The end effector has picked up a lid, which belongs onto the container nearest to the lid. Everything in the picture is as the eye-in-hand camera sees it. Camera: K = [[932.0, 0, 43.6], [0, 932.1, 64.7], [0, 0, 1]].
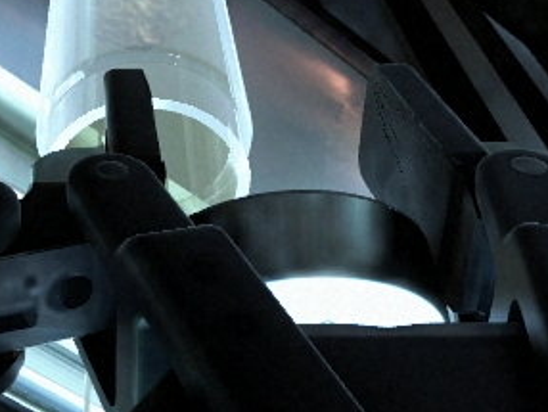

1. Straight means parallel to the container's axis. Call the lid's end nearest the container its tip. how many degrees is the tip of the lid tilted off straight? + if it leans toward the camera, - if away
+17°

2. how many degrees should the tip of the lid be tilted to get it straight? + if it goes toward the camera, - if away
-17°

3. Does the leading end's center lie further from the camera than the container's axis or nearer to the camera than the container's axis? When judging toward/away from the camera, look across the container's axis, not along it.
Nearer

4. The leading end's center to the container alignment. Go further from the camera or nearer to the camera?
Further
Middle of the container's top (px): (145, 183)
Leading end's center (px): (281, 266)
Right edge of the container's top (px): (251, 170)
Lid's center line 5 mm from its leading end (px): (286, 295)
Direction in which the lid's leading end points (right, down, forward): [0.02, -0.75, 0.66]
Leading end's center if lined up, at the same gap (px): (152, 288)
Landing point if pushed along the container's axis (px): (257, 161)
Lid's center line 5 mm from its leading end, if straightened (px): (286, 289)
